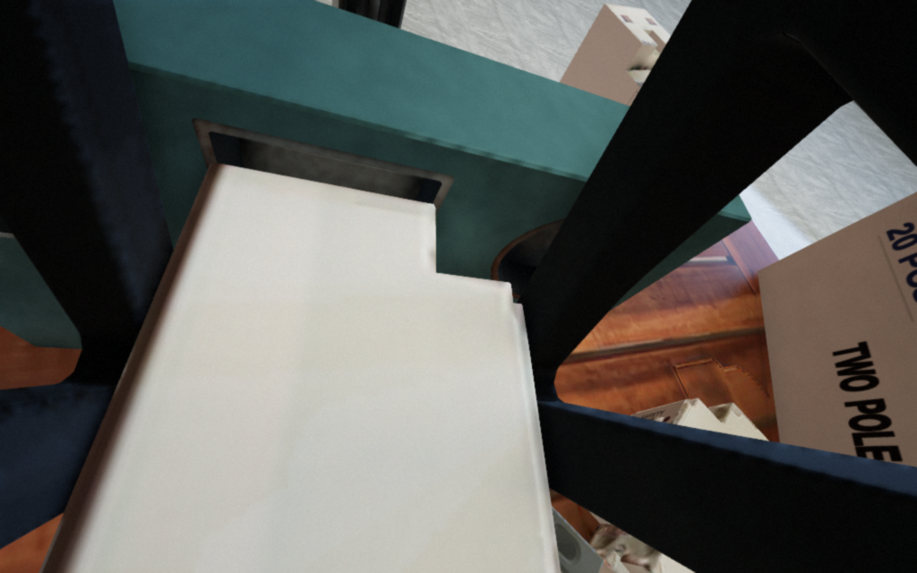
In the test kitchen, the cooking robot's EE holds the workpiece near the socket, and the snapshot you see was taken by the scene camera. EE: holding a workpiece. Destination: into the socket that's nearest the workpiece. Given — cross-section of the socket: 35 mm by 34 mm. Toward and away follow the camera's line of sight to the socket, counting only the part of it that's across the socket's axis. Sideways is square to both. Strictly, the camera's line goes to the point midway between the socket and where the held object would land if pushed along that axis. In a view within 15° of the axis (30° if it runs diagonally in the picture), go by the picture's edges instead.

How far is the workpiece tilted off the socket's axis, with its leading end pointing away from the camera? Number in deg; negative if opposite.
1.2
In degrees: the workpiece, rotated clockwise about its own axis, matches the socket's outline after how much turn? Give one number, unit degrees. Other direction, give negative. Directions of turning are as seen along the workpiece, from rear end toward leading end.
0.0
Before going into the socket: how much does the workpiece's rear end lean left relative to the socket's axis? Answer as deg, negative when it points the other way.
0.5
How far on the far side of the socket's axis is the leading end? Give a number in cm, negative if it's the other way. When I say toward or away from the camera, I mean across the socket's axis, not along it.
0.2
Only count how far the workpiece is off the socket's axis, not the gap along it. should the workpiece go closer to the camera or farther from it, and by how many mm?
closer to the camera, 2 mm
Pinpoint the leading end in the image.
(328, 242)
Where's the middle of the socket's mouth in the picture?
(329, 227)
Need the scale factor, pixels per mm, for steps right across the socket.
5.6
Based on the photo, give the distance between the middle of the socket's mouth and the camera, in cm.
7.7 cm
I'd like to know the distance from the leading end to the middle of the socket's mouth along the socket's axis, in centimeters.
0.2 cm
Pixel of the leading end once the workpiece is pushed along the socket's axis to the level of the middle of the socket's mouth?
(329, 234)
